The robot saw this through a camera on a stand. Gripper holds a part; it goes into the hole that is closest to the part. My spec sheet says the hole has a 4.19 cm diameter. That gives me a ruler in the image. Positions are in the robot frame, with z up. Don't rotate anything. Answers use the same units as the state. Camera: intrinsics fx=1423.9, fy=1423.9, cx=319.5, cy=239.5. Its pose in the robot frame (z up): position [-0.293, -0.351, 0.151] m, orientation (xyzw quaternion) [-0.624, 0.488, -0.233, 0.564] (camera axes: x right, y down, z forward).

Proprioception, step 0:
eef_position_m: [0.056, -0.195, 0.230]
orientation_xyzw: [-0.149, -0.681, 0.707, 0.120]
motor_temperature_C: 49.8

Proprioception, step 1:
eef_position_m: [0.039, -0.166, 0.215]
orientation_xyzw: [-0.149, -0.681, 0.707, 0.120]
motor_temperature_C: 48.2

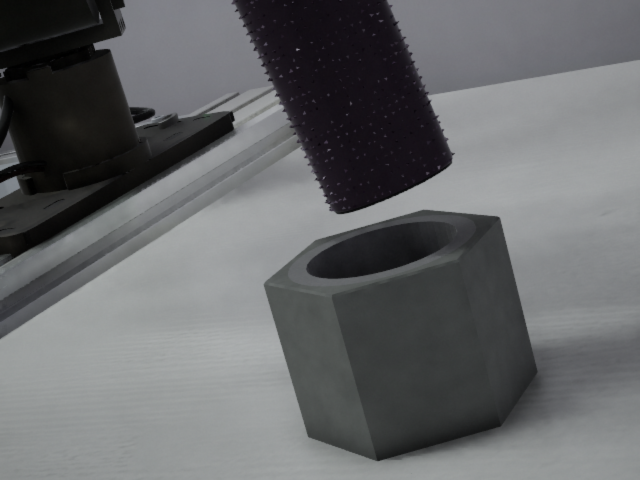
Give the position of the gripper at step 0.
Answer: [0.056, -0.195, 0.230]
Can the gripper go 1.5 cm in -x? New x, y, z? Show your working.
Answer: Now at [0.039, -0.166, 0.215]
Move by [-0.015, 0.000, 0.000]
x: 0.039 - 0.015 = 0.024
y: -0.166 + 0.000 = -0.166
z: 0.215 + 0.000 = 0.215
Answer: [0.024, -0.166, 0.215]
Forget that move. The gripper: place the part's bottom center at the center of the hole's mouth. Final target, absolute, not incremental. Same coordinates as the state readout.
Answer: [0.037, -0.159, 0.199]
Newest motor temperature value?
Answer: 48.2 C
